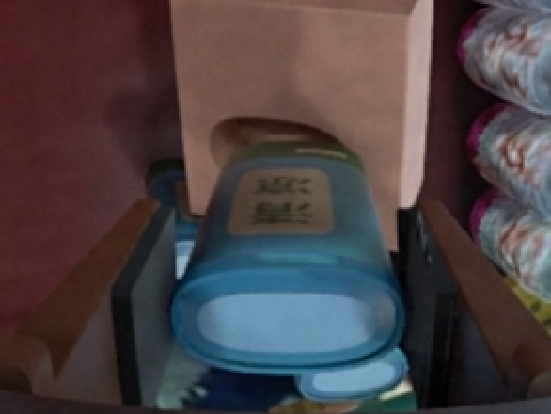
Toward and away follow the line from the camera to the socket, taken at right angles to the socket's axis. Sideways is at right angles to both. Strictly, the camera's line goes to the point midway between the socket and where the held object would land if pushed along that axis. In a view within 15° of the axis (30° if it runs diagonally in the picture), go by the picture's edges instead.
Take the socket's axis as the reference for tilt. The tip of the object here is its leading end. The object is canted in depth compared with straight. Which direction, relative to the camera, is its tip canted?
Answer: Away from the camera
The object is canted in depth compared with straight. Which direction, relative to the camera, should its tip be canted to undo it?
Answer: Toward the camera
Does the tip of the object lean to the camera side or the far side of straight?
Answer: It leans to the far side, by 21°.
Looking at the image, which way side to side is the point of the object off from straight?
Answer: Left
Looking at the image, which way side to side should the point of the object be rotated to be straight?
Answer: Right
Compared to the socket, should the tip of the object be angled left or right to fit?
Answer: Right.
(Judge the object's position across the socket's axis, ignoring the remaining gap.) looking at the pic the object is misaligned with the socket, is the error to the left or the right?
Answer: to the right
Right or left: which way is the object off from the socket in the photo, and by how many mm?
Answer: Right, 6.5 mm
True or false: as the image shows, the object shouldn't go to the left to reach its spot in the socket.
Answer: False
